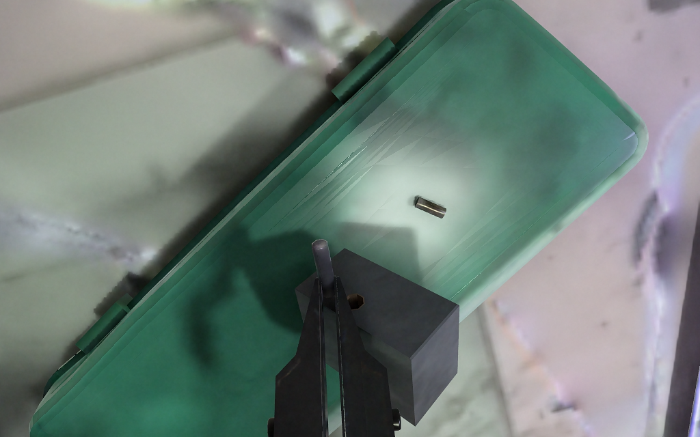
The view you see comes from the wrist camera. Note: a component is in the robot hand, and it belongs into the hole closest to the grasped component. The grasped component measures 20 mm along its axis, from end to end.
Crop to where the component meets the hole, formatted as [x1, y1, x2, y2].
[270, 210, 390, 330]
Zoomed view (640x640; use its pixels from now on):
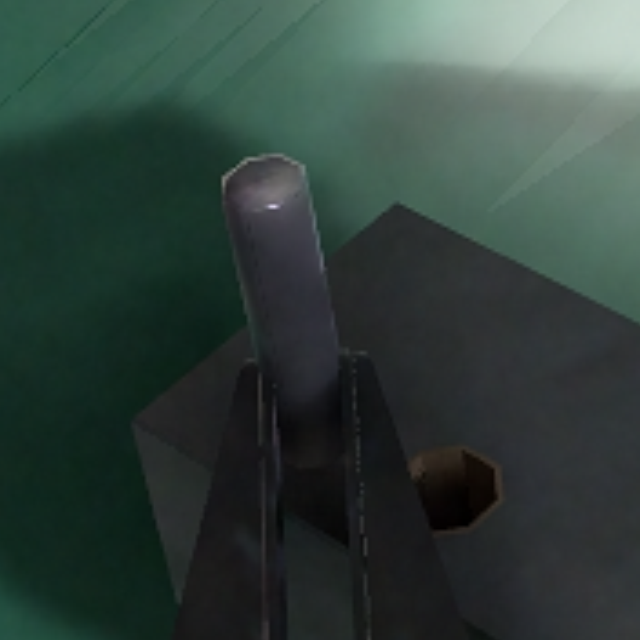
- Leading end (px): (315, 441)
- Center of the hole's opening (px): (443, 490)
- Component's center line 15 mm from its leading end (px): (275, 248)
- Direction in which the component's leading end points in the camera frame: [0.12, 0.79, 0.60]
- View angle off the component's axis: 45°
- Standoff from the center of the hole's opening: 4.2 mm
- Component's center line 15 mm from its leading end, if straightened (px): (277, 247)
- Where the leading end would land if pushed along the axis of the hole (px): (325, 491)
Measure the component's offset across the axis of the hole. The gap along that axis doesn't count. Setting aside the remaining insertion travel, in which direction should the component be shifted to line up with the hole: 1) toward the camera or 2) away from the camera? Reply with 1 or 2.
1
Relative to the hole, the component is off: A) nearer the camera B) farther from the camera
B
